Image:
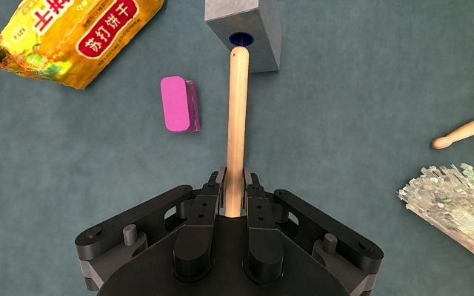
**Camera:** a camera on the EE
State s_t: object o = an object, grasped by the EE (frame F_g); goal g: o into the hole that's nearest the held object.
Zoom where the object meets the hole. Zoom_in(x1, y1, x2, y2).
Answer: zoom_in(160, 0, 280, 120)
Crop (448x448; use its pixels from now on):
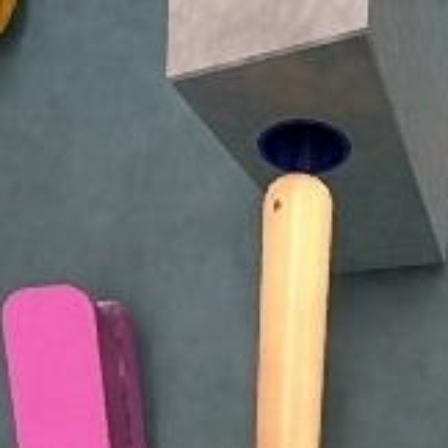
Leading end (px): (299, 178)
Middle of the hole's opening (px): (304, 148)
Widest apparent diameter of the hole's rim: 81 px
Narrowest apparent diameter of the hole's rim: 48 px
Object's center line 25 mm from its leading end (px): (293, 301)
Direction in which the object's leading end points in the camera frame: [0.05, -0.97, -0.23]
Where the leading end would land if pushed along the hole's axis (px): (302, 124)
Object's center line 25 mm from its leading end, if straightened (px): (293, 297)
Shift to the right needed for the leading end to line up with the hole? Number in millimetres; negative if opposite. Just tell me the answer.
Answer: 0.7
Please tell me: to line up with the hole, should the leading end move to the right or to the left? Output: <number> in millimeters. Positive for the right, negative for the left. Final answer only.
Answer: 0.7
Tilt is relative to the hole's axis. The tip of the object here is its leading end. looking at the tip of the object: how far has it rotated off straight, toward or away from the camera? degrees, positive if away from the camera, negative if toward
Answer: -7.4°
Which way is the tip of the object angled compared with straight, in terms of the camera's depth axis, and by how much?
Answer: Toward the camera, 7.4°
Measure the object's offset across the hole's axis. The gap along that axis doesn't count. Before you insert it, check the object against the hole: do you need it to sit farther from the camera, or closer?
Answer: Farther
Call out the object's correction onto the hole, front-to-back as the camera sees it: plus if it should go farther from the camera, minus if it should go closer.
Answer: +9.0 mm
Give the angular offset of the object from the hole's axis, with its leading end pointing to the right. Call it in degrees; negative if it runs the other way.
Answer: -0.3
